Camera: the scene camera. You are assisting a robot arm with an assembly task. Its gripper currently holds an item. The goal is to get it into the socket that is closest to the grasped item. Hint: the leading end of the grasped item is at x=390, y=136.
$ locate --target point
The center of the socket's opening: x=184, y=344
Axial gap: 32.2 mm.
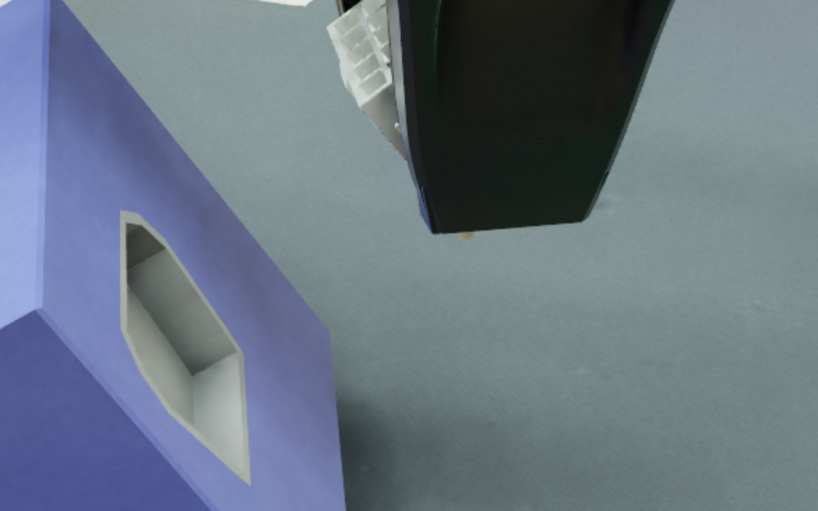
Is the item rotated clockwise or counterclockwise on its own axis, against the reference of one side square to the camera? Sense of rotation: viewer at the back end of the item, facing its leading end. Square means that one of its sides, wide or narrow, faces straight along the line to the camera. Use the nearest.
Counterclockwise
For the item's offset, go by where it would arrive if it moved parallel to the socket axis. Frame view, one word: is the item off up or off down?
up
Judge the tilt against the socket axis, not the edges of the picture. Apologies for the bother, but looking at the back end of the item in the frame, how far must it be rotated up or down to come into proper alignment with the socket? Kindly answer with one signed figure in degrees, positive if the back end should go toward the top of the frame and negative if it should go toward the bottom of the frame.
-7°
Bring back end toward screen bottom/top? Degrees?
Toward screen bottom, 7°
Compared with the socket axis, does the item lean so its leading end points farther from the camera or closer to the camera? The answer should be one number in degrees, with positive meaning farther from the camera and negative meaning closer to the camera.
-6
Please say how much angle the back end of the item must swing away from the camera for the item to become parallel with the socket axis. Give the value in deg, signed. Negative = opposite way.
-6
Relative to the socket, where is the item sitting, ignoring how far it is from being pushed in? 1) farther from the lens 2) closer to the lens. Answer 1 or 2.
1
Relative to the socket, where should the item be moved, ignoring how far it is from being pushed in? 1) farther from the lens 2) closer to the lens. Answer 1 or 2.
2
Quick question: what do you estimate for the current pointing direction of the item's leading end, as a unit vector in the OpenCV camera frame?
[-0.80, 0.57, 0.18]
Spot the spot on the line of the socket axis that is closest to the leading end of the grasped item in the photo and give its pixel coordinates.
x=405, y=223
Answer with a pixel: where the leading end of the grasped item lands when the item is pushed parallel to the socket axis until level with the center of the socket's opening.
x=176, y=254
